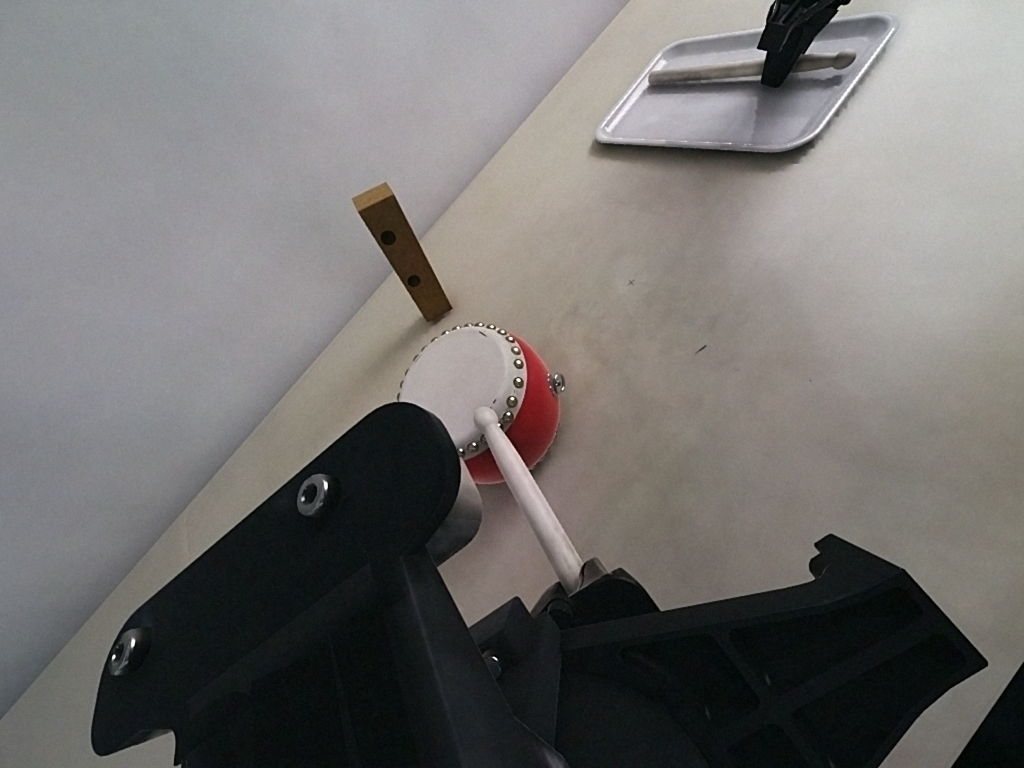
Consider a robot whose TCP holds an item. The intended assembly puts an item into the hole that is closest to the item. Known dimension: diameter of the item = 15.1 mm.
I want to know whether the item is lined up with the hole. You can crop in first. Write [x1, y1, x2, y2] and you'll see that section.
[300, 120, 610, 430]
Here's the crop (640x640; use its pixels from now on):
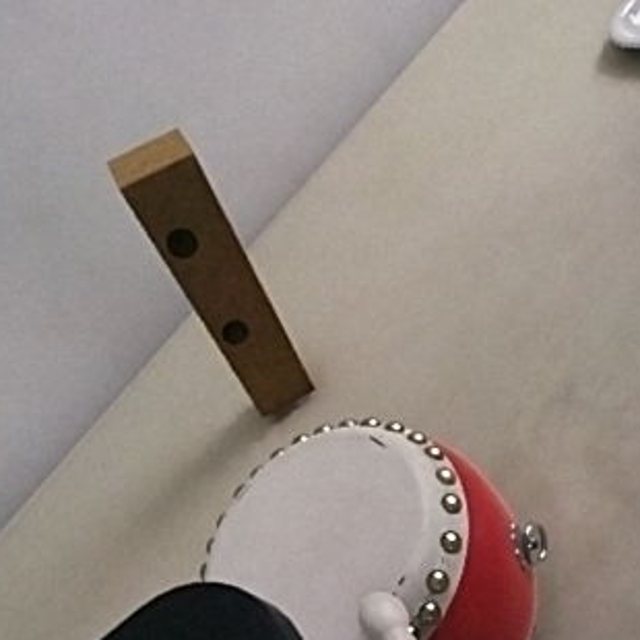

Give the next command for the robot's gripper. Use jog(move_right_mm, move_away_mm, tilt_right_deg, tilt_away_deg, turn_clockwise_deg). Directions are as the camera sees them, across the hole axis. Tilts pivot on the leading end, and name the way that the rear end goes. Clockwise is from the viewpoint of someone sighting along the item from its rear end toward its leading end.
jog(0.0, 0.1, -1, -5, 0)

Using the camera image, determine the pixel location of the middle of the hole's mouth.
(182, 243)

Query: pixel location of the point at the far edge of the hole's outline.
(189, 257)

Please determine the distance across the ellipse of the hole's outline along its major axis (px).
32 px

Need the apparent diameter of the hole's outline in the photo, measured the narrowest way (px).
30 px

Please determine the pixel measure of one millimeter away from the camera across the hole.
2.0

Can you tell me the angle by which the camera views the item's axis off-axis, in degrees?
61 deg

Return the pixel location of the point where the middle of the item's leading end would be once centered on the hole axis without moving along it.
(370, 596)

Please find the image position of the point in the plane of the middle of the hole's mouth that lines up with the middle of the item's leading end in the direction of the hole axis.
(182, 243)

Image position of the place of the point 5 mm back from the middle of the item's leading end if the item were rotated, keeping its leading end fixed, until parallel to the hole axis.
(376, 608)
